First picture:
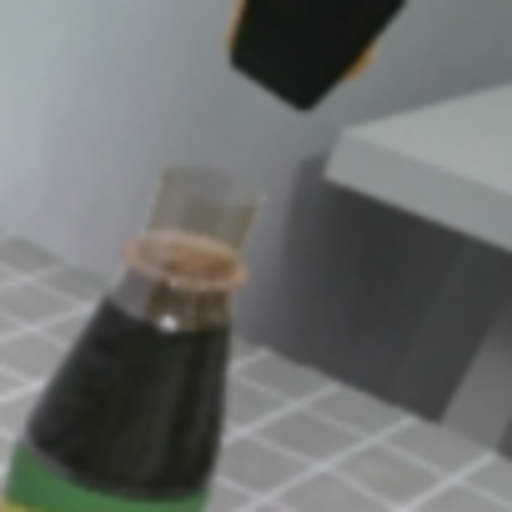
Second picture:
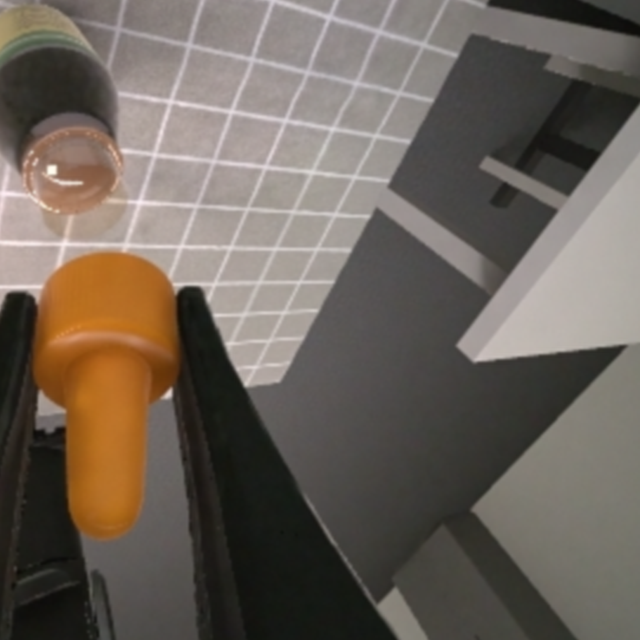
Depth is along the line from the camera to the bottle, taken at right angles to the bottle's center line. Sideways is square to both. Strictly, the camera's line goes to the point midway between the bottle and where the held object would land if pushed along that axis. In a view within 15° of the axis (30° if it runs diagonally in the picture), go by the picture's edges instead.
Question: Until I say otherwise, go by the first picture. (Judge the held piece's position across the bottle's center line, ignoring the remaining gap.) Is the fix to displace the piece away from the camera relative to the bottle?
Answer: Yes

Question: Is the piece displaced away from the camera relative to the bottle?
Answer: No

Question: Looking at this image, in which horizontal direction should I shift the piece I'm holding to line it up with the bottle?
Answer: To the left.

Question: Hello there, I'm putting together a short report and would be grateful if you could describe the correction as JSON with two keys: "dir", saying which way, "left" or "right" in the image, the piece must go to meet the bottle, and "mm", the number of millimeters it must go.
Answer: {"dir": "left", "mm": 7.5}

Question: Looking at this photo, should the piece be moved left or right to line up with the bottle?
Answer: It should be moved left.

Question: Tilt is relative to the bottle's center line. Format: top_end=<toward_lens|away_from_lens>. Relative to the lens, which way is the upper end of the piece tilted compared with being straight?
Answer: top_end=toward_lens

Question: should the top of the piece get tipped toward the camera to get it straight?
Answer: no

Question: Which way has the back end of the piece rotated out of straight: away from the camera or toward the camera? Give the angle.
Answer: Toward the camera, 14°

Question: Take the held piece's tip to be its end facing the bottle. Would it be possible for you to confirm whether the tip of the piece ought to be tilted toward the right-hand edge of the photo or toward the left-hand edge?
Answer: It ought to be tilted toward the left-hand edge.

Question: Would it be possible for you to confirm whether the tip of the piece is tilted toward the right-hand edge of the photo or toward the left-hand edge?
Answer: It is tilted toward the right-hand edge.

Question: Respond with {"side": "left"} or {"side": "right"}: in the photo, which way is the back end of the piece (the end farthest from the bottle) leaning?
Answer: {"side": "left"}
